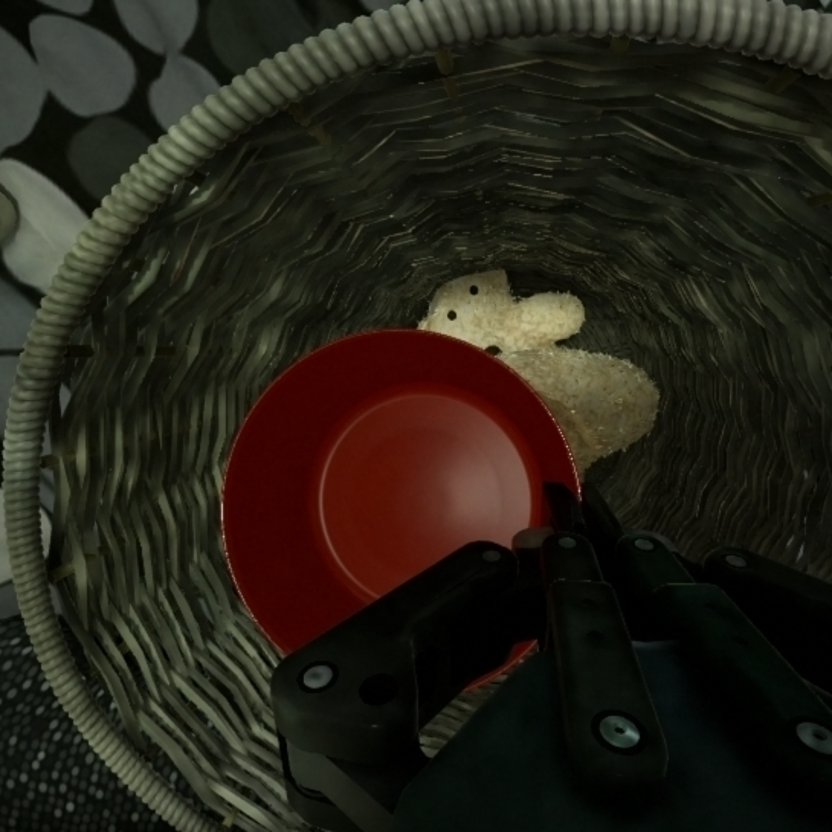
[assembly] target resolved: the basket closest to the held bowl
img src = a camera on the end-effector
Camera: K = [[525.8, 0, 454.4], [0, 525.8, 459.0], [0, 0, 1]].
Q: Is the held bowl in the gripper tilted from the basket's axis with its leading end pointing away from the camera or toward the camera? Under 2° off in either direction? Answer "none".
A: away

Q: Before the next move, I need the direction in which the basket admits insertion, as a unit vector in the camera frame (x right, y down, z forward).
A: [-0.02, -0.30, 0.95]

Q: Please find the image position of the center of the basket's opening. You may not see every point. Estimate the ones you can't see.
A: [514, 486]

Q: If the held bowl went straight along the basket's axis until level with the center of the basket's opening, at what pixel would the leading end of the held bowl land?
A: [426, 478]

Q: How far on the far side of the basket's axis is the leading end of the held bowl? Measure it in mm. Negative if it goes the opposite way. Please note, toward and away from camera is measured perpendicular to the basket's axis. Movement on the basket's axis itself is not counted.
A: -9

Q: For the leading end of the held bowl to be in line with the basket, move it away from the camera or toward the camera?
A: away

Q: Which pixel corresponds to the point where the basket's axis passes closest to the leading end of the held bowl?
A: [523, 510]

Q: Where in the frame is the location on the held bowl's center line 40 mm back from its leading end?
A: [397, 513]

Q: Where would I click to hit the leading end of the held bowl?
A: [423, 502]

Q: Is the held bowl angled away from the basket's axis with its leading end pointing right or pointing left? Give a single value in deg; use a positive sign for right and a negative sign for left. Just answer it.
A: 7.6
